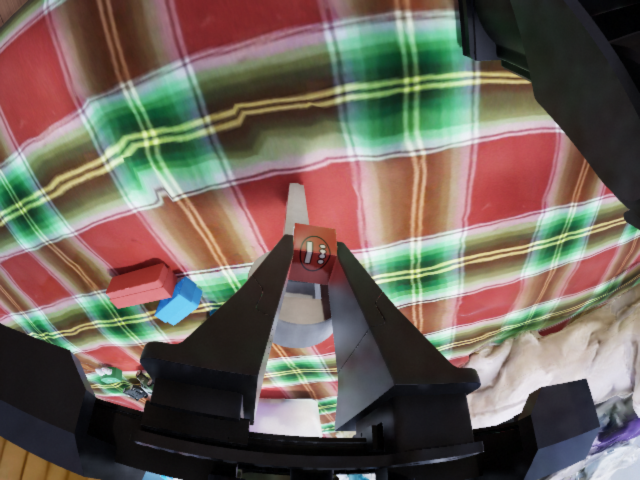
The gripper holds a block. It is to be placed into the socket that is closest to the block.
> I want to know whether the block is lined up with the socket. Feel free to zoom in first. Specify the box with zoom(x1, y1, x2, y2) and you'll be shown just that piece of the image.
zoom(250, 220, 360, 330)
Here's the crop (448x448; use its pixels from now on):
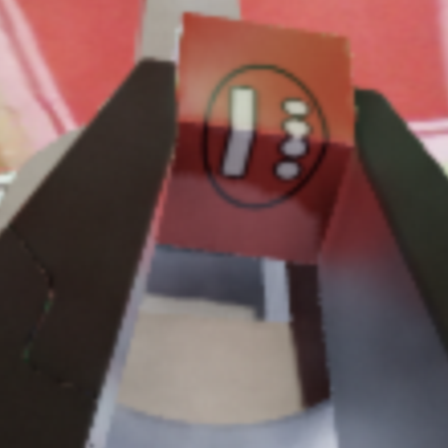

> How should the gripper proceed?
Turn the block 3° counterclockwise, as seen from its back end. Move the block 2.3 mm left and 4.1 mm closer to the camera. Then push it straight in.

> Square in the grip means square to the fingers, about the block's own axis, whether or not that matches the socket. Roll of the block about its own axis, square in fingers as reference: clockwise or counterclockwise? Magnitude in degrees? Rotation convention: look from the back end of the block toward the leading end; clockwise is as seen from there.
0°

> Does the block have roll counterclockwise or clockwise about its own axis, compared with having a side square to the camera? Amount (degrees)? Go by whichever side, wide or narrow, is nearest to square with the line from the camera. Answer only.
Counterclockwise, 9°

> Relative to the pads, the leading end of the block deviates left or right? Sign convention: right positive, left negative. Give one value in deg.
0
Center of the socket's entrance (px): [200, 251]
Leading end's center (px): [235, 198]
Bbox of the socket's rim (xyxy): [113, 183, 290, 322]
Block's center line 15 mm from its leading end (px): [262, 92]
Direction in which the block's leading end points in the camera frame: [-0.20, 0.75, 0.63]
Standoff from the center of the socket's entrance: 5.0 mm
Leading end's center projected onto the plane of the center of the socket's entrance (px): [227, 229]
